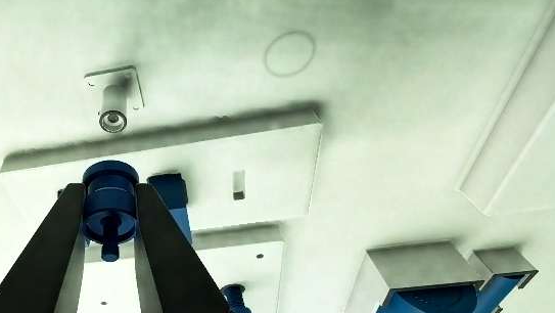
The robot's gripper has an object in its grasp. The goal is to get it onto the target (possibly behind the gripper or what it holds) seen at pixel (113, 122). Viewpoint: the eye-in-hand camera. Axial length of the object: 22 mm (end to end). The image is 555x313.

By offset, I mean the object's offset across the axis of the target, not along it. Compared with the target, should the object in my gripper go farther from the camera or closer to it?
It should go closer to the camera.
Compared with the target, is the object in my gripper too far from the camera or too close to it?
It's too far from the camera.
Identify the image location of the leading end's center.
(110, 179)
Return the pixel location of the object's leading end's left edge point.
(82, 178)
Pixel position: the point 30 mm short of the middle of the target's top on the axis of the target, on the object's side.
(109, 200)
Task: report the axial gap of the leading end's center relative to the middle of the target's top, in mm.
20.0 mm
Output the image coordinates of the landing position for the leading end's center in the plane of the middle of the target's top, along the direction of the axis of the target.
(113, 131)
